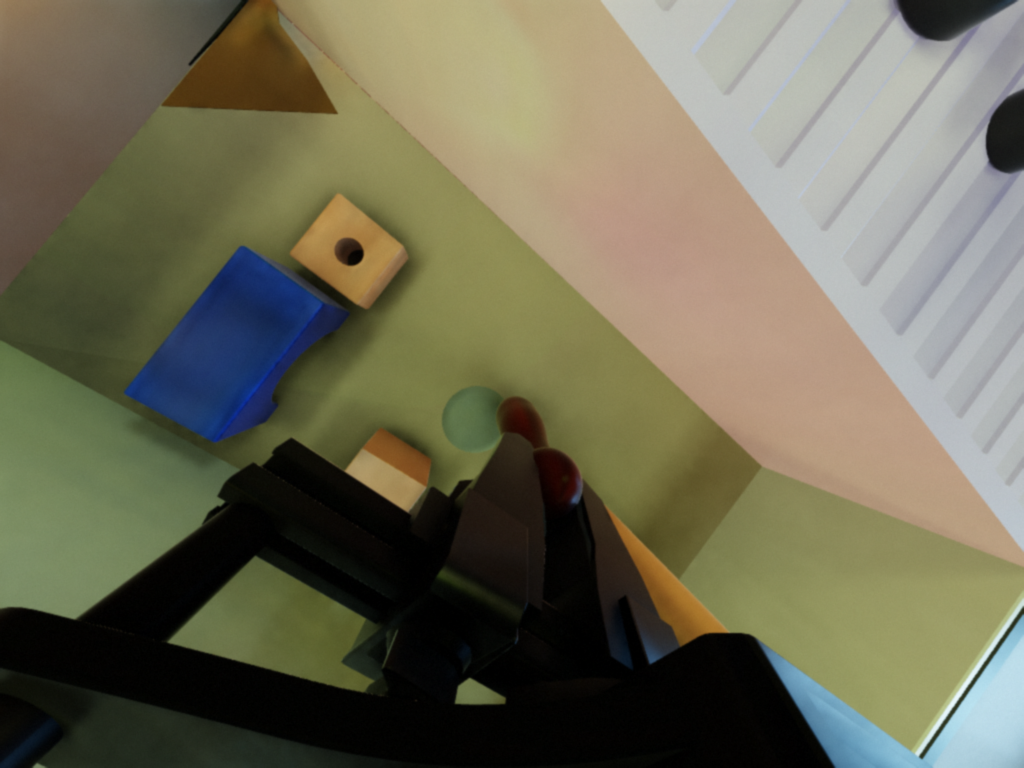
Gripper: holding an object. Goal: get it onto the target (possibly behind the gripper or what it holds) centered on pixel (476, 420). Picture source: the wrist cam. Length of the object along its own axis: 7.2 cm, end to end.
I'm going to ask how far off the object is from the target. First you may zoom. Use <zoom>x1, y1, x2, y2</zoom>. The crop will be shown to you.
<zoom>360, 270, 610, 520</zoom>
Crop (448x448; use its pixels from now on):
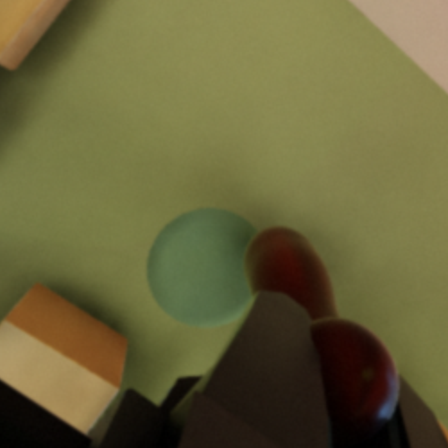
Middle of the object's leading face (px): (276, 256)
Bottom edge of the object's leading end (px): (276, 287)
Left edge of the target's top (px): (146, 271)
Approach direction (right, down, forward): [-0.20, -0.12, 0.97]
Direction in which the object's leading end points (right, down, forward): [-0.14, -0.20, 0.97]
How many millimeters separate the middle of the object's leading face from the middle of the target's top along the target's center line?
Unclear from nearly end-on: about 4 to 20 mm. A side view would help.
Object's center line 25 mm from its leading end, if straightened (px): (300, 281)
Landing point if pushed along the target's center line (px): (268, 247)
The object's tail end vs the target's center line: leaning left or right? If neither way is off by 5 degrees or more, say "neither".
neither
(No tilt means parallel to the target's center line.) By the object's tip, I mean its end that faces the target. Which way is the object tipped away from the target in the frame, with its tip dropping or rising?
rising
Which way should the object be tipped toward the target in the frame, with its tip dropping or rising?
dropping
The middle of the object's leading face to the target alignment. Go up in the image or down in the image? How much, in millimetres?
5 mm down
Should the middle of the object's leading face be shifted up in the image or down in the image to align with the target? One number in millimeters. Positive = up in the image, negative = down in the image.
-5
